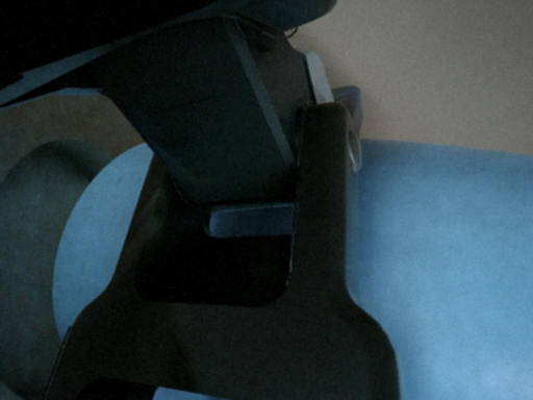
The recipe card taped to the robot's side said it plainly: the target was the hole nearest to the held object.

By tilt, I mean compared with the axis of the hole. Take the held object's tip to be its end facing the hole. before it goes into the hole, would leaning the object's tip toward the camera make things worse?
no
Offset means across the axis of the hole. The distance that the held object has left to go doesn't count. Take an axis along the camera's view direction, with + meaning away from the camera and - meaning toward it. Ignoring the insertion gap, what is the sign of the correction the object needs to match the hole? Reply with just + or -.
-
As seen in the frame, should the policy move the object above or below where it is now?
Above
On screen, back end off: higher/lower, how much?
Lower, 9°
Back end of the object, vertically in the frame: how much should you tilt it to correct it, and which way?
9°, up
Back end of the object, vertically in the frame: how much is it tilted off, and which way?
9°, down
